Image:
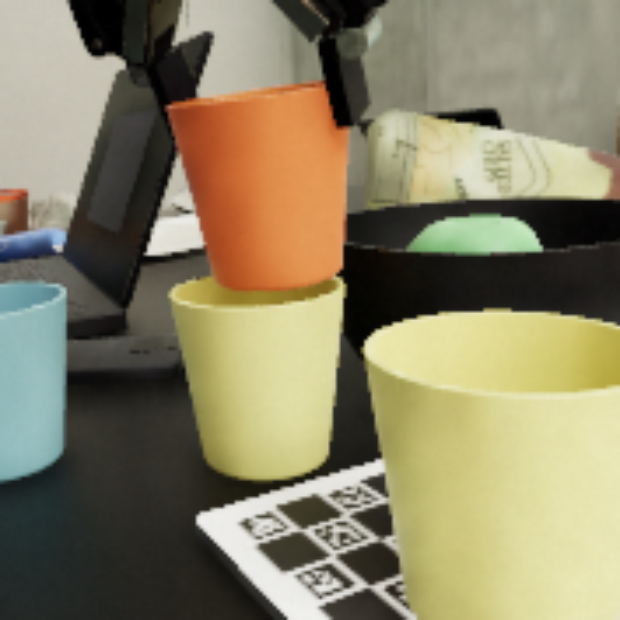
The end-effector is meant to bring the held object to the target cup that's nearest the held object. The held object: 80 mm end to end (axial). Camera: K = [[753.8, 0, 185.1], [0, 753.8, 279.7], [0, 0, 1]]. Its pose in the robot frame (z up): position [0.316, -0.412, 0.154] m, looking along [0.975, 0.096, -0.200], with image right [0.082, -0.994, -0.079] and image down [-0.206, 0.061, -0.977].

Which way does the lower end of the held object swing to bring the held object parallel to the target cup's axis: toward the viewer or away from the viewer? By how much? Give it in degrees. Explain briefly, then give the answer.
If it were straight, the held object would be seen about 78° from end-on
It's seen about 74° from end-on
Its top leans 78 - 74 = 4° toward the viewer, so its lower end points away from the viewer
Answer: Toward, 4 degrees

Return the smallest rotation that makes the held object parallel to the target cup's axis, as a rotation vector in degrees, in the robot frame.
[3, 4, 0]

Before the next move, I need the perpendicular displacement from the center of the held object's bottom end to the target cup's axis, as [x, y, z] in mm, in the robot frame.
[-5.0, 10.2, 0.0]

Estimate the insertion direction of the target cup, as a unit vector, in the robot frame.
[0.00, 0.00, -1.00]

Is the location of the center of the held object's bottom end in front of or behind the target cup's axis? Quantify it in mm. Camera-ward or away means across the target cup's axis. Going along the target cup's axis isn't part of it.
Hard to tell from this view: somewhere between 5.0 mm in front and 25.0 mm behind. I'd look again from closer, or from another side.

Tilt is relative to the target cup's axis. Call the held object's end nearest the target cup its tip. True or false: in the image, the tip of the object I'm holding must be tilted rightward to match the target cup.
False

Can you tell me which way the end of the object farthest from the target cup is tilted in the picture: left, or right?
Left

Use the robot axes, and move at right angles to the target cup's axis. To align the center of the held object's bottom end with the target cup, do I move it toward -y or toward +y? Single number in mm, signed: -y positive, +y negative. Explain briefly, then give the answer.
Move to the right ≈ -10.2 mm, along [-0.01, -1.00, 0.00]
Move away from the viewer ≈ -5.1 mm, along [1.00, -0.01, 0.00]
y: -10.2 × -1.0 + -5.1 × -0.01 = 10.3 mm
Answer: -10.3

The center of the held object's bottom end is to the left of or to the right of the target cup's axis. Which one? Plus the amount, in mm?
Right, 10.2 mm

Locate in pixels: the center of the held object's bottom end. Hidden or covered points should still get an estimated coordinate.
x=277, y=274

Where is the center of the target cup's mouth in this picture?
x=255, y=287

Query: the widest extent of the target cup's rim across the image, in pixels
164 px

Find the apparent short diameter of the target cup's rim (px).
35 px

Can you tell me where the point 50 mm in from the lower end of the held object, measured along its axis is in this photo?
x=265, y=163

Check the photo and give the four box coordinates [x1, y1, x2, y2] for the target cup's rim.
[174, 270, 338, 307]

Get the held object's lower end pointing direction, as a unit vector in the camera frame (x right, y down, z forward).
[0.14, 0.95, 0.26]

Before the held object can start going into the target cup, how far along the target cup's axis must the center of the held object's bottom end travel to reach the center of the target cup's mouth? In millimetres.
4.3 mm

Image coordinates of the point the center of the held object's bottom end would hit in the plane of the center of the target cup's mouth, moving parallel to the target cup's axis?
x=278, y=283
